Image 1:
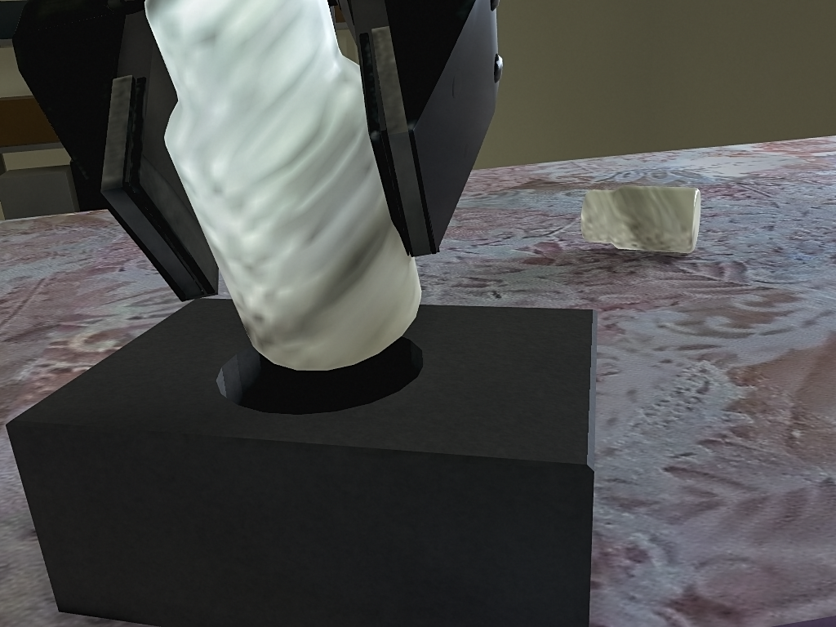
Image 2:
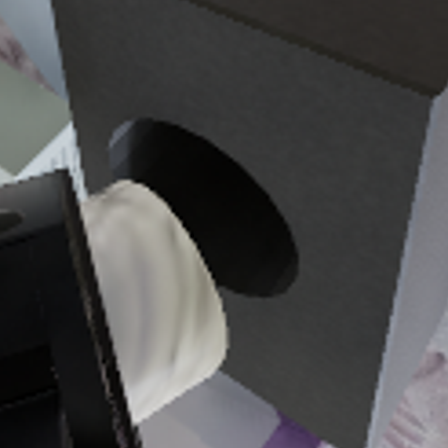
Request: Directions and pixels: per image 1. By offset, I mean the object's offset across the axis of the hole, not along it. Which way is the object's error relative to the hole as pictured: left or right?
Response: Right

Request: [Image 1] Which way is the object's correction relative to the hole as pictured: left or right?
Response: Left

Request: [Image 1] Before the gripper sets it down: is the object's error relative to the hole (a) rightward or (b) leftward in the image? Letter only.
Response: a

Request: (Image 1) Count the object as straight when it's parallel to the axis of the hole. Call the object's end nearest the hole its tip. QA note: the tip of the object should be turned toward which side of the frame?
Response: Left

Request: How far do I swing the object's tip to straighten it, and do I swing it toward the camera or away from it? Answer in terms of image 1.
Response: 18°, toward the camera
